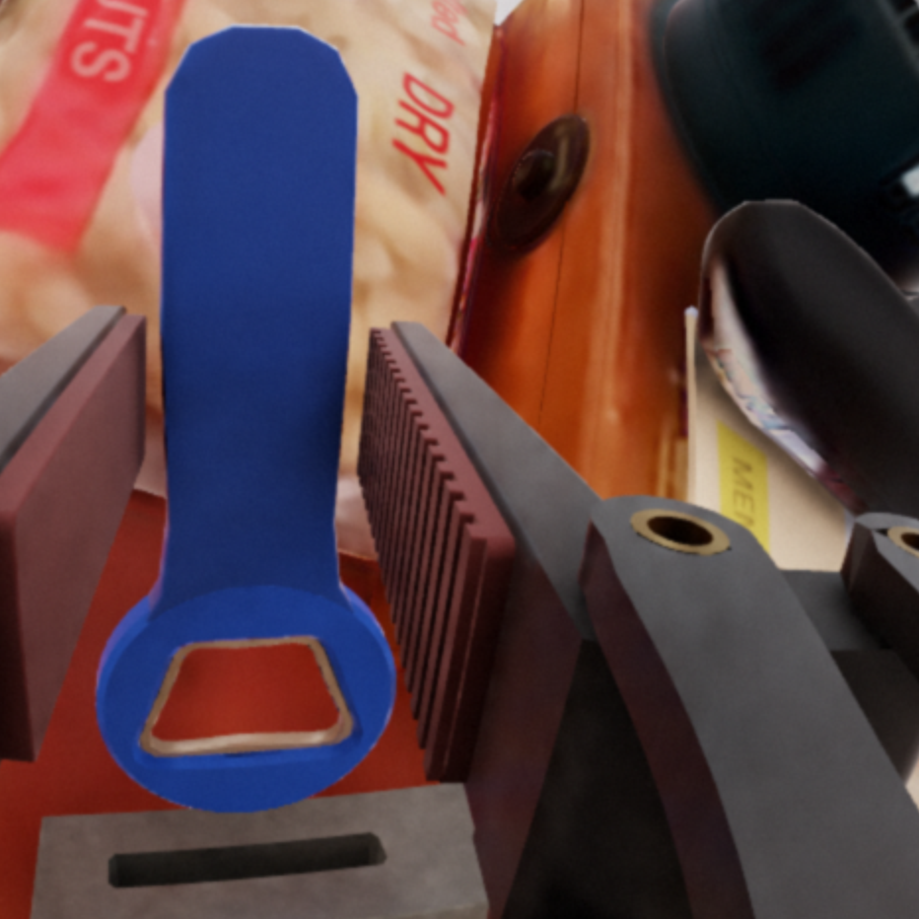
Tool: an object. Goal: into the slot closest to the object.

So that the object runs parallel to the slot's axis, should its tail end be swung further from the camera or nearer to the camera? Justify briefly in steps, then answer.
Leading end at [245, 803]
50 mm back along its center line: [249, 561]
If it were straight, that would be at [239, 539]
The difference has a component of 17.9 px nearer to the camera
At about 2.19 px/mm, that's 17.9 / 2.19 = 8.2 mm
Its tail end leans asin(8.2 / 50) = 9° that way, so its leading end points further from the camera
So: further

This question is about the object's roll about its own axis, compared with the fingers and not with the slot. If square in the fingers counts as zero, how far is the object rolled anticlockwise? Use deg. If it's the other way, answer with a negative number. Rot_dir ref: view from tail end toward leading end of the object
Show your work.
Across its leading end, its midline runs from [197, 806] to [291, 799]
Square in the fingers, that would run from [197, 801] to [292, 804]
So it's rolled about 8° anticlockwise
So: 8

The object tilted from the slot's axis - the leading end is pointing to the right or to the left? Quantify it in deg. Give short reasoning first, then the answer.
Leading end at [245, 803]
50 mm back along its center line: [249, 561]
If it were straight, that would be at [239, 539]
The difference has a component of 9.9 px to the right
At about 6.57 px/mm, that's 9.9 / 6.57 = 1.5 mm
Its tail end leans asin(1.5 / 50) = 2° that way, so its leading end points to the left
So: left, 2°

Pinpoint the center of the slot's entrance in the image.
[247, 861]

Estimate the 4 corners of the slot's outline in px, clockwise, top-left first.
[108, 854], [376, 831], [389, 863], [108, 888]

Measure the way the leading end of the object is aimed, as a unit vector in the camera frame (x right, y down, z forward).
[-0.03, 0.89, 0.46]

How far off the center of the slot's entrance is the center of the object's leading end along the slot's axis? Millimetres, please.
13.8 mm

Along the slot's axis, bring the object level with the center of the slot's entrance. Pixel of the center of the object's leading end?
[246, 862]
